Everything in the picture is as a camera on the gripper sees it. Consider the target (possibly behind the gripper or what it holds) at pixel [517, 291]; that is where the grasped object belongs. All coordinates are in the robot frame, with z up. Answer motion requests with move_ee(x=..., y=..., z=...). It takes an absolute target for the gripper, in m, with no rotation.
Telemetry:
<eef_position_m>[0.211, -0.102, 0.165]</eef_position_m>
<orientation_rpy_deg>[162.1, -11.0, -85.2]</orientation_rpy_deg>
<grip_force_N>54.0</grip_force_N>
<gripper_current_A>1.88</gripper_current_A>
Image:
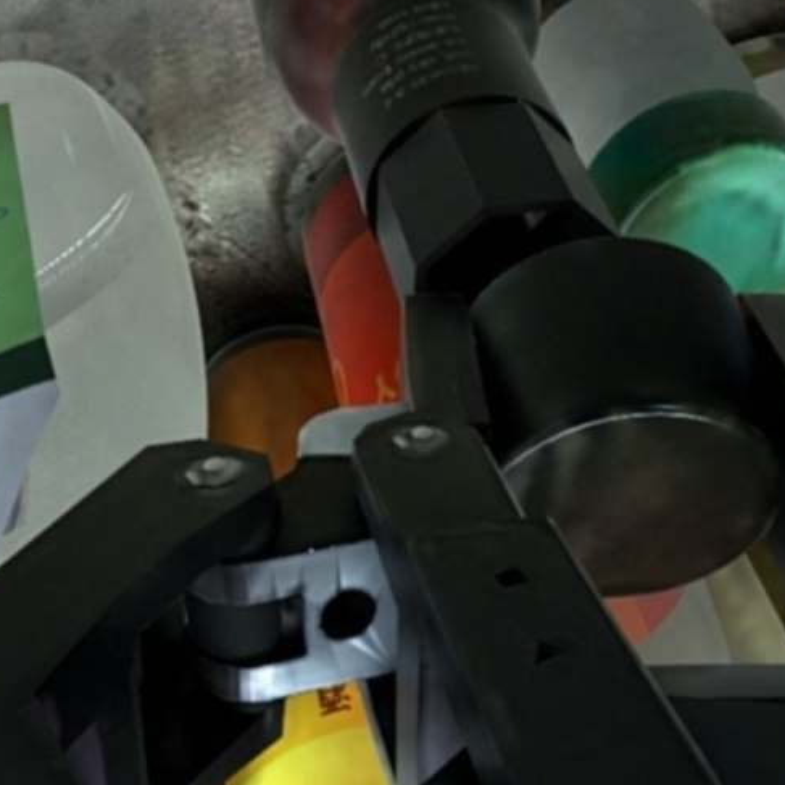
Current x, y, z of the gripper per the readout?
[0.211, -0.102, 0.165]
